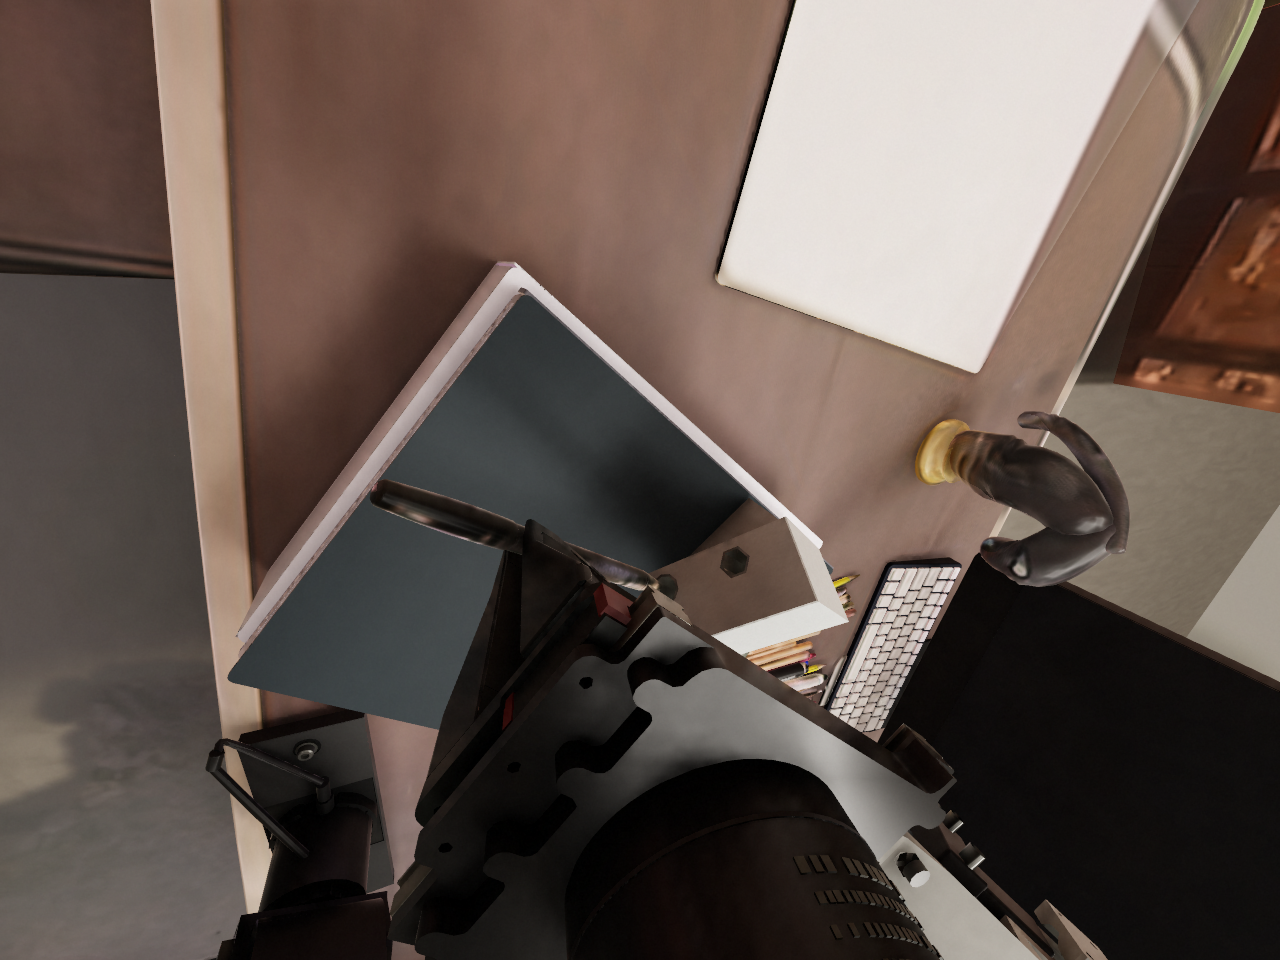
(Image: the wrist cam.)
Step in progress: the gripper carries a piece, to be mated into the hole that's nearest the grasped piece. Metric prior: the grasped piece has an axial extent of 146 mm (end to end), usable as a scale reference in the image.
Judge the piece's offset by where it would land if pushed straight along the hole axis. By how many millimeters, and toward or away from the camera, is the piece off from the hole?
1.8 mm away from the camera.
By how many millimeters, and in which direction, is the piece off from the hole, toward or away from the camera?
1.8 mm away from the camera
